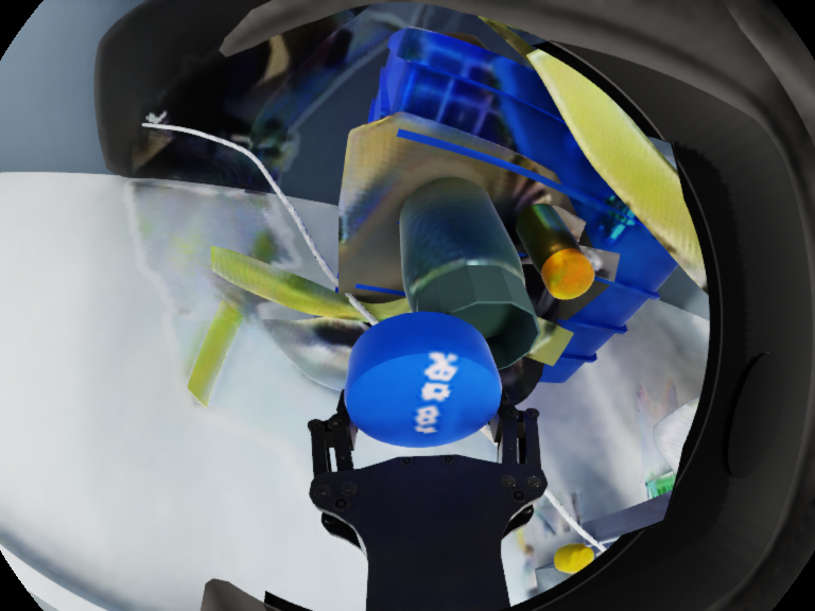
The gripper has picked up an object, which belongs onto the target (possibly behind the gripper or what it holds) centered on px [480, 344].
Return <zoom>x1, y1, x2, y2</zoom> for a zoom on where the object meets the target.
<zoom>220, 150, 600, 530</zoom>
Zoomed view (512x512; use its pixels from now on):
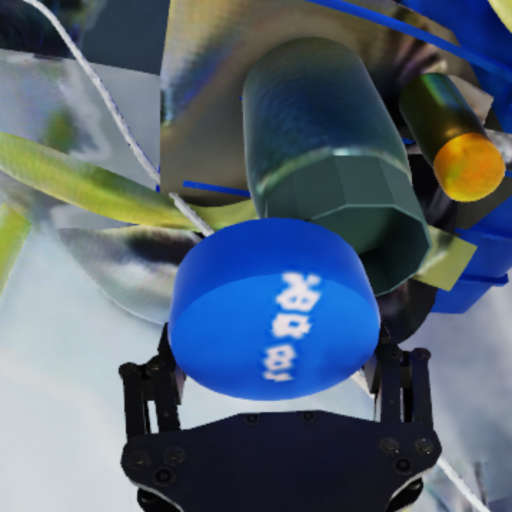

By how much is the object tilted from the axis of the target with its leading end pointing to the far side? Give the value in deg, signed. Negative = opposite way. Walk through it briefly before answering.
If it were straight, the object would be seen about 58° from end-on
It's seen about 45° from end-on
Its back end leans 58 - 45 = 13° to the near side, so its leading end points to the far side
Final answer: 13

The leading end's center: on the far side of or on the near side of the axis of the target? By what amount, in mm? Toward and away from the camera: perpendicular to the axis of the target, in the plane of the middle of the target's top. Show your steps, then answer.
Leading end at (270, 294), target at (351, 261)
Gap along the axis ≈ 9.1 mm
Pushed straight on, it lands at (268, 275)
Its miss has a component of 0.2 px to the far side
Scale that way ≈ 1.44 px/mm
Offset = 0.2 / 1.44 = 0.1 mm
Final answer: 0.1 mm to the far side

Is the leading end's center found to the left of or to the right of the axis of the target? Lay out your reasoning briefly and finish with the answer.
Leading end at (270, 294), target at (351, 261)
Gap along the axis ≈ 9.1 mm
Pushed straight on, it lands at (268, 275)
Its miss has a component of 84.2 px left
Scale that way ≈ 2.54 px/mm
Offset = 84.2 / 2.54 = 33.1 mm
Final answer: Left
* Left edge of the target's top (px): (267, 275)
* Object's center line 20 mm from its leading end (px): (273, 334)
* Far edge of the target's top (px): (352, 303)
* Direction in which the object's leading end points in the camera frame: [-0.03, -0.56, 0.83]
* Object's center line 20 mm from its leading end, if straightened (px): (274, 341)
